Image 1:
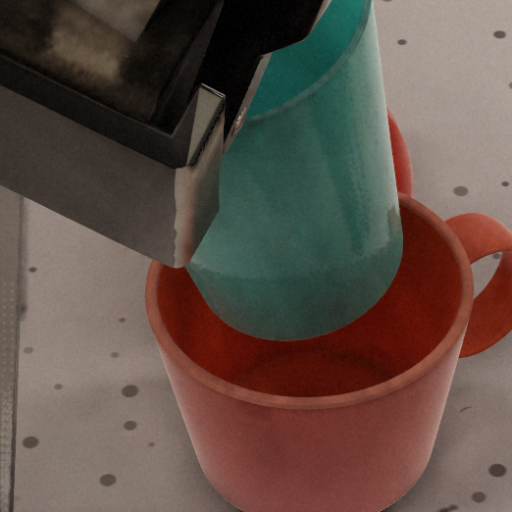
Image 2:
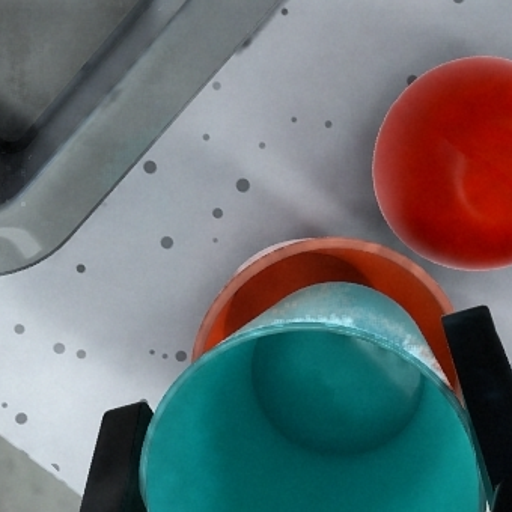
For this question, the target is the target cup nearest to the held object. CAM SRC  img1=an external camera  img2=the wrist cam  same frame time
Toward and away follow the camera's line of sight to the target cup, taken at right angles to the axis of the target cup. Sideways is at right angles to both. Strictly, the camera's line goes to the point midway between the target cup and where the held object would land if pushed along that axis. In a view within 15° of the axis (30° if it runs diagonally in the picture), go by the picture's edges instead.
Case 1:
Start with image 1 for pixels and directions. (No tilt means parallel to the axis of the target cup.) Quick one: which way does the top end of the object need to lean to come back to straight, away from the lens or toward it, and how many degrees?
Away from the lens, 8°

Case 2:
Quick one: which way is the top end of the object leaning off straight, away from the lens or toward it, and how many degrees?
Toward the lens, 8°

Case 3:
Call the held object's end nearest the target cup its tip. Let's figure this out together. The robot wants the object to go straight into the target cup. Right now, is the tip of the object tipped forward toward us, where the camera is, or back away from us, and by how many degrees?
Back away from us, 8 degrees.

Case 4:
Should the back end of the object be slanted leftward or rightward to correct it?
It should be slanted rightward.

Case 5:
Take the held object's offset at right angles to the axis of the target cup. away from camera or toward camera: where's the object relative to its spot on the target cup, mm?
away from camera, 2.4 mm

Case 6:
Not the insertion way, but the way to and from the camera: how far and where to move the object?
2.4 mm closer to the camera

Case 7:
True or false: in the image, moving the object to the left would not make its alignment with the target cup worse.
False
